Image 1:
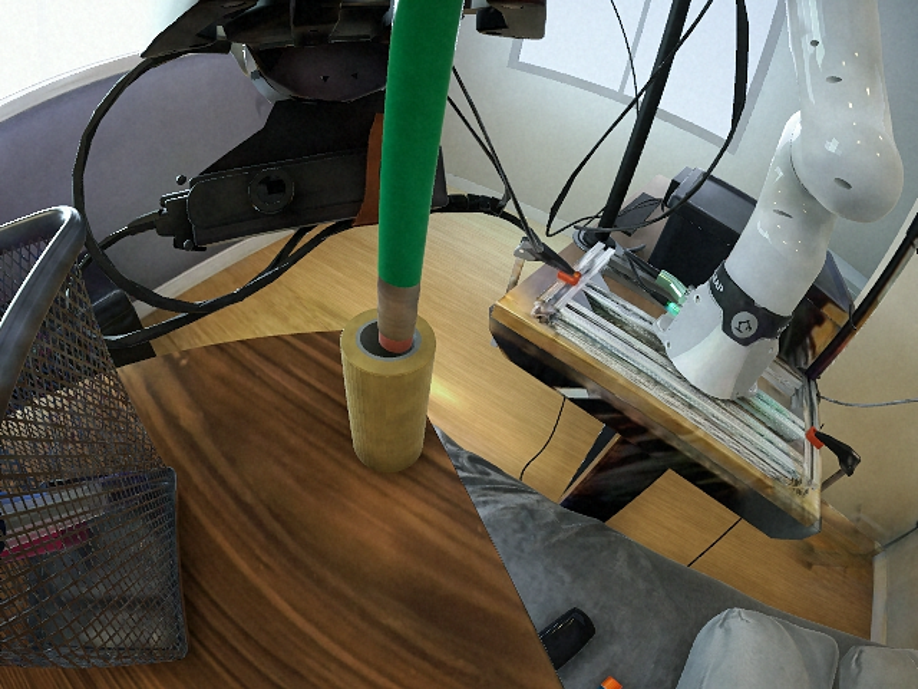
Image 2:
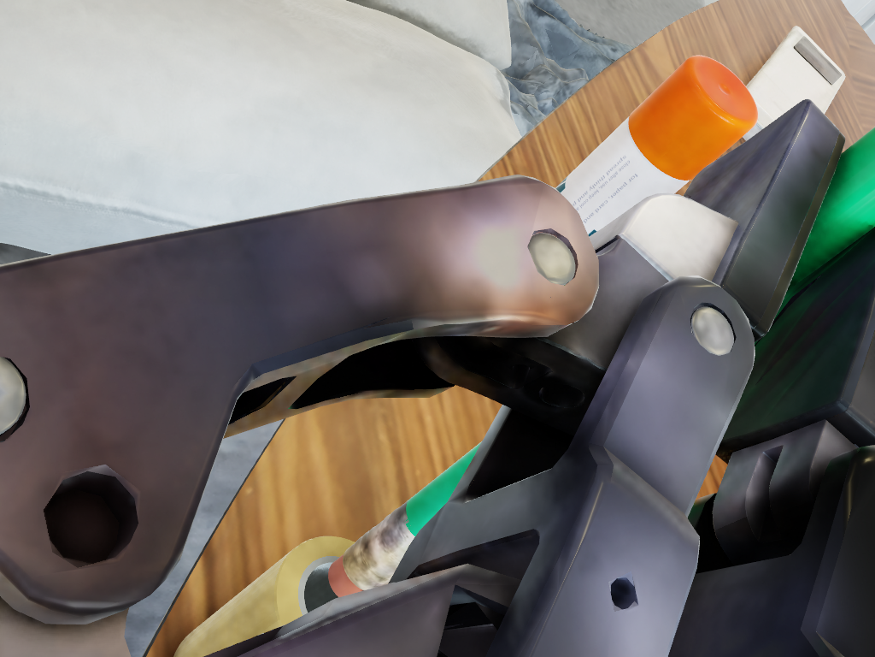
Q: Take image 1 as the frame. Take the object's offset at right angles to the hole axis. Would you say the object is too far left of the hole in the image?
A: No
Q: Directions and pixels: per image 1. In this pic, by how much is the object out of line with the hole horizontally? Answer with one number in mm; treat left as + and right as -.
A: -2 mm
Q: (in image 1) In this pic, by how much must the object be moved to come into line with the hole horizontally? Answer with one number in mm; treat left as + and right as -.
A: +2 mm
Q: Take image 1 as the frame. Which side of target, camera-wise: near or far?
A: Near.
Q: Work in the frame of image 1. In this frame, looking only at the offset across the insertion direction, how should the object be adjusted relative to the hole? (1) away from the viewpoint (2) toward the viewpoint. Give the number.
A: 1
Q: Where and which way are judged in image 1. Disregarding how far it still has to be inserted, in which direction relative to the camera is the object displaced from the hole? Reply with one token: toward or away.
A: toward
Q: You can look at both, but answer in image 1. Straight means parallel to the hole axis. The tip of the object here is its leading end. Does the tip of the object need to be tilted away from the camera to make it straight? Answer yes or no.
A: no
